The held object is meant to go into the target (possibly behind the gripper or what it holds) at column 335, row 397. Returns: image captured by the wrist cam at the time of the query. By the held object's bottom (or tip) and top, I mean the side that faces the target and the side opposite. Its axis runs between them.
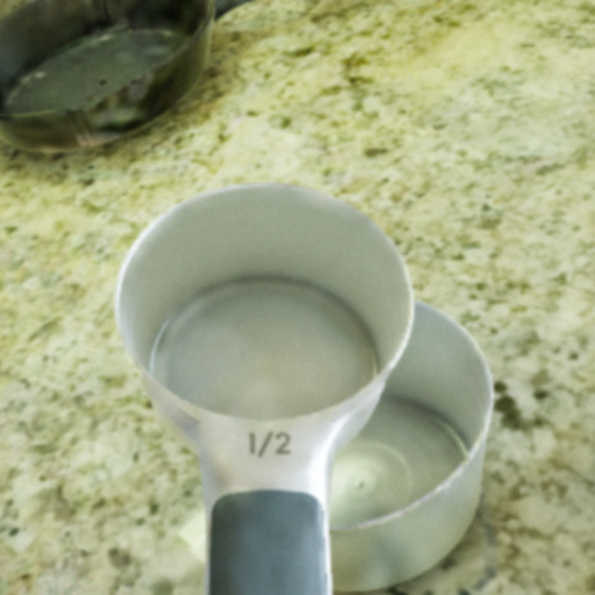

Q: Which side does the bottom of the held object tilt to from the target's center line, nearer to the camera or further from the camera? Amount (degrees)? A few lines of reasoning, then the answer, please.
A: Bottom at [264, 368]
30 mm back along its center line: [264, 304]
If it were straight, that would be at [235, 290]
The difference has a component of 18.0 px nearer to the camera
At about 2.65 px/mm, that's 18.0 / 2.65 = 6.8 mm
Its top leans asin(6.8 / 30) = 13° that way, so its bottom points further from the camera
Final answer: further, 13 deg

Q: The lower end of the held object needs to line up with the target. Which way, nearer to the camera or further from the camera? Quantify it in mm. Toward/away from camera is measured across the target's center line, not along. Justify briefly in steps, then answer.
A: Bottom at [264, 368], target at [335, 397]
Gap along the axis ≈ 11.9 mm
Pushed straight in, it lands at [274, 395]
Its miss has a component of 21.7 px further from the camera
Scale that way ≈ 2.61 px/mm
Offset = 21.7 / 2.61 = 8.3 mm
Final answer: nearer, 8.3 mm

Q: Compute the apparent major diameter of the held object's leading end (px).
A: 233 px

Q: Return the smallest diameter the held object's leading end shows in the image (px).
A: 198 px

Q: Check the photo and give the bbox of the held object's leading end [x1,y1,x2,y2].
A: [147, 275, 380, 474]

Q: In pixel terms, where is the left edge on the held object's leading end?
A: [149, 393]

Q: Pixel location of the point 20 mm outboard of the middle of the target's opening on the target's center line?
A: [322, 350]

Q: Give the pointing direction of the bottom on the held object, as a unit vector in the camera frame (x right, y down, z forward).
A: [-0.02, 0.48, 0.88]

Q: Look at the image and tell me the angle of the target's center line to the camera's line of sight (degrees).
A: 41 deg

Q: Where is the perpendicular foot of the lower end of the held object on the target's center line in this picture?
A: [327, 370]
